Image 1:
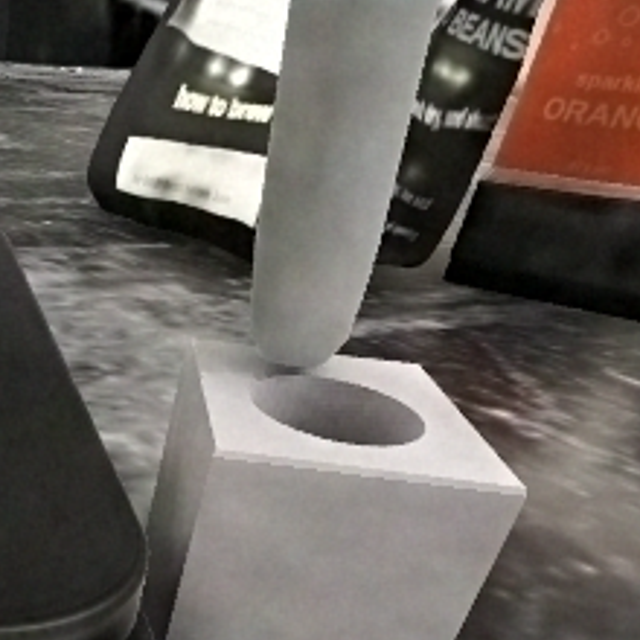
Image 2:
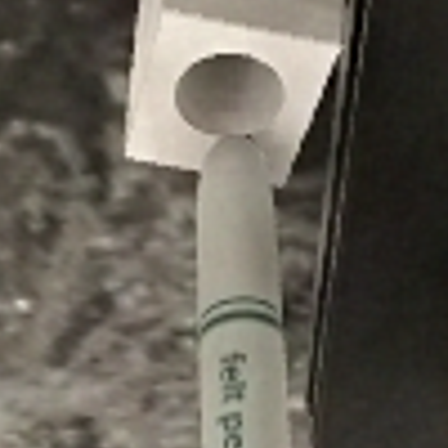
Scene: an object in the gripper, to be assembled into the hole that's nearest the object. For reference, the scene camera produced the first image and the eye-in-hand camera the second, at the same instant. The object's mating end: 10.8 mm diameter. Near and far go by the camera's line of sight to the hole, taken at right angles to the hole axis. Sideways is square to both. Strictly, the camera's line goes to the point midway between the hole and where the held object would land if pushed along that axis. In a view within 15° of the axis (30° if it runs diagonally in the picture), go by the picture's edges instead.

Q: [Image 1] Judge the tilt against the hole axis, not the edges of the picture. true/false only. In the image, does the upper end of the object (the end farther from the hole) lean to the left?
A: true

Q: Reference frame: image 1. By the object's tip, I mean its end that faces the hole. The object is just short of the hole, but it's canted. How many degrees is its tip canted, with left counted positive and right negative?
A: -5°

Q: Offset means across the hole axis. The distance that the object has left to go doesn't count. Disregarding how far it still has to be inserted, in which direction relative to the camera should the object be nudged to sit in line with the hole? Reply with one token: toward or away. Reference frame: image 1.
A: toward

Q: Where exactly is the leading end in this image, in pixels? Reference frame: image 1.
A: (292, 361)

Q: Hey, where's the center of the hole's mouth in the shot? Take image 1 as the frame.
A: (335, 408)

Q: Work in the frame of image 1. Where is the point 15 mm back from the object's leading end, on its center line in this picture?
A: (324, 197)

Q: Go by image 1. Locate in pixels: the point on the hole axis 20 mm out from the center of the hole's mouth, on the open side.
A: (416, 166)

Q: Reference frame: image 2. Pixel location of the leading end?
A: (232, 148)

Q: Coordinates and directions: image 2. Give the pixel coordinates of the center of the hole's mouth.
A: (229, 96)

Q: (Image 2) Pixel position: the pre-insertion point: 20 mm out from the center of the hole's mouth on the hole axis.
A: (221, 210)

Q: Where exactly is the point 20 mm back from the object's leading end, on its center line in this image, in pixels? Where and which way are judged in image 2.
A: (238, 263)

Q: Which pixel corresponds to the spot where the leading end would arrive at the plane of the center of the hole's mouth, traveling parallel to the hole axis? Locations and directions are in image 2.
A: (232, 142)

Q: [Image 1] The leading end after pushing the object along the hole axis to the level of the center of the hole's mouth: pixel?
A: (289, 371)

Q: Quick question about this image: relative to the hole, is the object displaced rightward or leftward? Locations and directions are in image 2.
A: It's displaced rightward.

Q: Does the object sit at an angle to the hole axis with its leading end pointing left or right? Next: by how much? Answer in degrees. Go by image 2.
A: 5° left

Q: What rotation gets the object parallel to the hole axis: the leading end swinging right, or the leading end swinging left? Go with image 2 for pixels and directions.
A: right
